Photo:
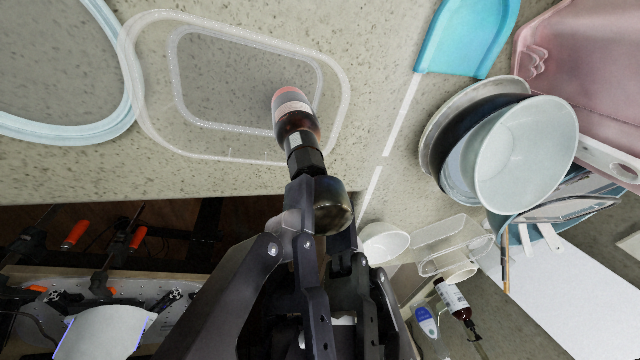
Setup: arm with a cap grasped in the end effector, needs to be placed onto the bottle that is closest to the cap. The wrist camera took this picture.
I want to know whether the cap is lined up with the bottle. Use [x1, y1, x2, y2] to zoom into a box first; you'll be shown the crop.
[260, 150, 360, 250]
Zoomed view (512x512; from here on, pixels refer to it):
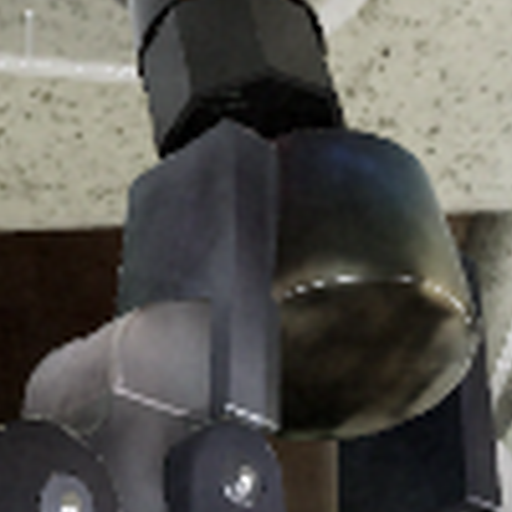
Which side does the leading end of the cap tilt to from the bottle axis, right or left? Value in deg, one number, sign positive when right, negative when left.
2.5
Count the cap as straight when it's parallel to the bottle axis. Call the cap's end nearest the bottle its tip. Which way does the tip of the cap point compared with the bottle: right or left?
Right
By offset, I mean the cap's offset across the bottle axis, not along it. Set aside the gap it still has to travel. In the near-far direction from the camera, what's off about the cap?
It's too far from the camera.
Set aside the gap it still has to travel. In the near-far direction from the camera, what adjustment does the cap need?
Move it nearer the camera.
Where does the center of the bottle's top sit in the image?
[257, 149]
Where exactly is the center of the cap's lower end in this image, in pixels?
[312, 218]
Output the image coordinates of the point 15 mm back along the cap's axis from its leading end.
[334, 304]
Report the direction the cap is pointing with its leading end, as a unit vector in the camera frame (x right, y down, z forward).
[-0.17, -0.68, 0.71]
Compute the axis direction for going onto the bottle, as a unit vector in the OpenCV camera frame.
[-0.21, -0.64, 0.74]
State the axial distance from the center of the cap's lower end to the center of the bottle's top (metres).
0.0119
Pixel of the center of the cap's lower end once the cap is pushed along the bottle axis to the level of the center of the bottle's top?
[295, 161]
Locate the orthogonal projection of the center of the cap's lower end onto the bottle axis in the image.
[273, 206]
